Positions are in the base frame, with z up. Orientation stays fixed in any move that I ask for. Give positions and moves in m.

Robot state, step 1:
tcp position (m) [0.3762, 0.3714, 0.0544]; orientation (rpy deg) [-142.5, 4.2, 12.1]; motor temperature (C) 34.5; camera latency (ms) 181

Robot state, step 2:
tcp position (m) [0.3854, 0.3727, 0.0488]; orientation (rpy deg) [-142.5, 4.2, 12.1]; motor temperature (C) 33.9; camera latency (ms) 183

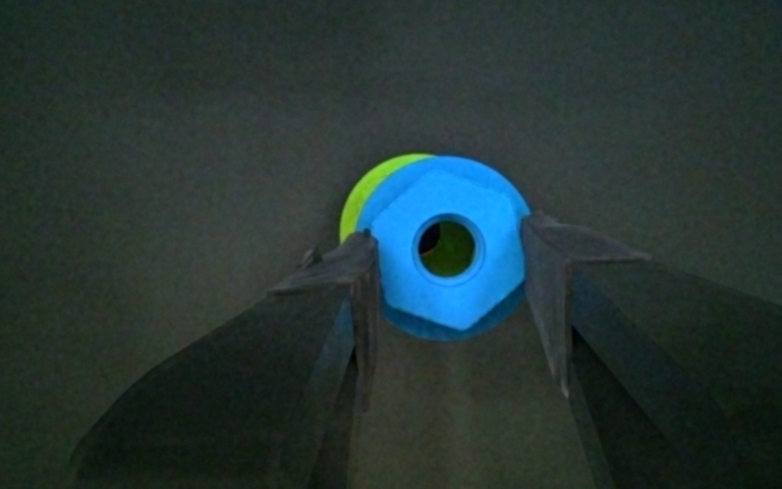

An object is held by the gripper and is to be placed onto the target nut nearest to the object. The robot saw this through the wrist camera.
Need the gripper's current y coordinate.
0.3727 m
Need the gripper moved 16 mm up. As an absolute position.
[0.3854, 0.3727, 0.0648]
